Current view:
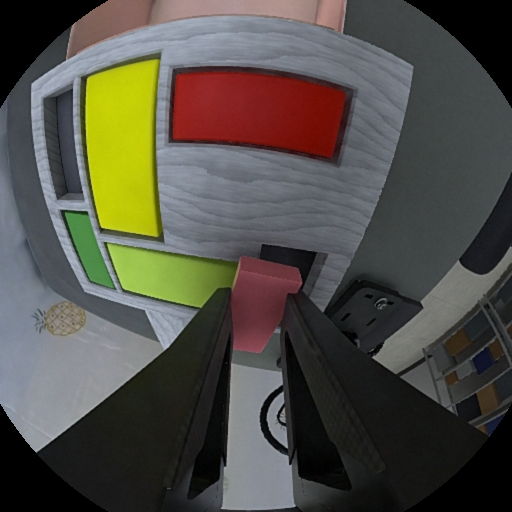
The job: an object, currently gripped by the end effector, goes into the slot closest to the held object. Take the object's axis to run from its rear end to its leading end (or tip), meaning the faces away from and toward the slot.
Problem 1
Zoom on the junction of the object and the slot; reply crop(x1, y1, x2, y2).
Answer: crop(130, 160, 340, 370)
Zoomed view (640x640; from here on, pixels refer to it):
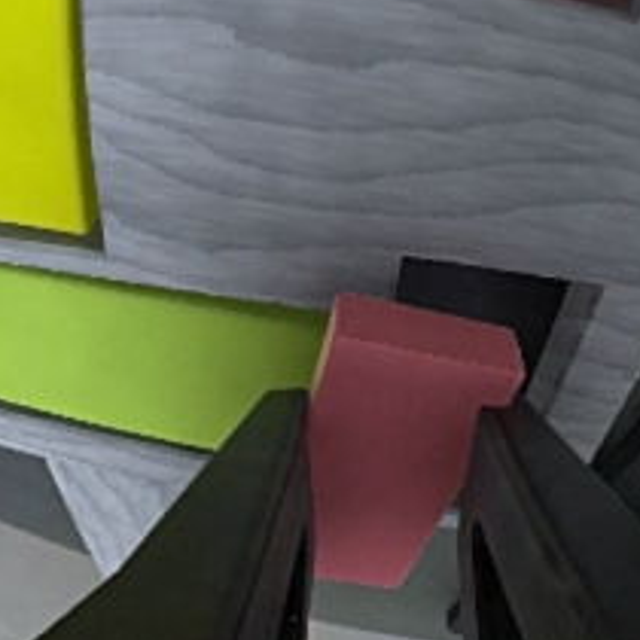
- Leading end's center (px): (374, 445)
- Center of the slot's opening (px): (458, 415)
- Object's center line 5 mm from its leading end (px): (374, 477)
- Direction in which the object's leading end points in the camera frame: [-0.02, -0.56, 0.83]
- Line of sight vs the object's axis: 48.2 degrees
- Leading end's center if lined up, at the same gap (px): (459, 448)
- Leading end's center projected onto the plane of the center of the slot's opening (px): (377, 413)

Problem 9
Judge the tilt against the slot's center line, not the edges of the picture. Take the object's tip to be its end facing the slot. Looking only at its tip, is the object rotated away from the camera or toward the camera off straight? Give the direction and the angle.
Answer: Away from the camera, 3.6°

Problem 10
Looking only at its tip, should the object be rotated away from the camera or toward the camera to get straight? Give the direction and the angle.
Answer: Toward the camera, 3.6°

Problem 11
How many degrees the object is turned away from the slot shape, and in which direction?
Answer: 8.4° clockwise

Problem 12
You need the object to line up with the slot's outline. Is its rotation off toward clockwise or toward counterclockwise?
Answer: It's off toward clockwise.

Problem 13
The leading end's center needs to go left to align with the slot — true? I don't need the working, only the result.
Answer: No

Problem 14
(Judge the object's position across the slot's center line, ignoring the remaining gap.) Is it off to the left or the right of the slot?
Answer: left

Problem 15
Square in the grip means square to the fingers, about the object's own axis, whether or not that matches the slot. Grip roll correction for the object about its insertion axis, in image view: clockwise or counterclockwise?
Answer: counterclockwise

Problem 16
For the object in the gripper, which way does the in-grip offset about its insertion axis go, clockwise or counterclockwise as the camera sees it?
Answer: clockwise

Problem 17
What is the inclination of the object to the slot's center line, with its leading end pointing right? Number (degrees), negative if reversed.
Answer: -4.8

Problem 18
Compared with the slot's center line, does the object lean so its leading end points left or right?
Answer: Left
